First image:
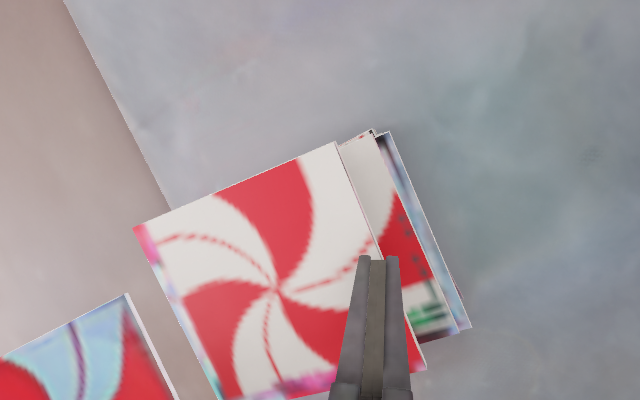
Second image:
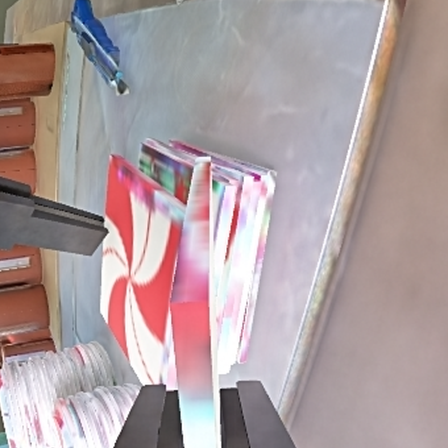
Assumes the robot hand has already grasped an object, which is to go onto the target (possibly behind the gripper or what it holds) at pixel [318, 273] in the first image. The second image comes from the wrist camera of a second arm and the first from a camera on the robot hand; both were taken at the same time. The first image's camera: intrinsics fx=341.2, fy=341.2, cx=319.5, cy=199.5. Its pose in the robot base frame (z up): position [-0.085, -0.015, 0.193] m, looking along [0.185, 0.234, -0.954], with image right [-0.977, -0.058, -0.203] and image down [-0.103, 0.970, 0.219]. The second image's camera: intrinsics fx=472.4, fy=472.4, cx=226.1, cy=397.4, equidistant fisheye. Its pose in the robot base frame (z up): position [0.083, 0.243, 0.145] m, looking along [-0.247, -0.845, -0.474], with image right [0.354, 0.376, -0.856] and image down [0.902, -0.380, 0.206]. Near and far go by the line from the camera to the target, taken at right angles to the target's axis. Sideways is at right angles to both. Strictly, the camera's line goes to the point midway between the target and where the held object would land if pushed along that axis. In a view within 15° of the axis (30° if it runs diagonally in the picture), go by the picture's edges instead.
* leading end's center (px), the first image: [275, 290]
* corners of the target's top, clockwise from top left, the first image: [188, 218], [372, 132], [461, 334], [275, 385]
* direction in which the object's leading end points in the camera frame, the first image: [0.20, -0.22, 0.96]
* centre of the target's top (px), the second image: [164, 251]
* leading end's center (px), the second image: [140, 275]
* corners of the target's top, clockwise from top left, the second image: [139, 142], [226, 185], [195, 382], [127, 293]
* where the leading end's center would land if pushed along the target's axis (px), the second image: [174, 272]
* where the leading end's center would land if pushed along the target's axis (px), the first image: [287, 273]

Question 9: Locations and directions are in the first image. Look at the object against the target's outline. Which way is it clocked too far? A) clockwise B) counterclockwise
A

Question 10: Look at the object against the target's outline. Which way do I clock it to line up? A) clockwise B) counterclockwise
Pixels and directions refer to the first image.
B

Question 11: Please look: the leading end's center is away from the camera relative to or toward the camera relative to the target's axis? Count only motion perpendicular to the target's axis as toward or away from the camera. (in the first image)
away

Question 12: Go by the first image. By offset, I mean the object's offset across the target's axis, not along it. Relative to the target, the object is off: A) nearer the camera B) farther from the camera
B

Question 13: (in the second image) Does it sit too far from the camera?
No.

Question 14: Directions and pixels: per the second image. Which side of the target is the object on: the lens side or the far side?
the lens side

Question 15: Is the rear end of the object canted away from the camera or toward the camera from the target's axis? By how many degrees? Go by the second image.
away, 0.2 degrees
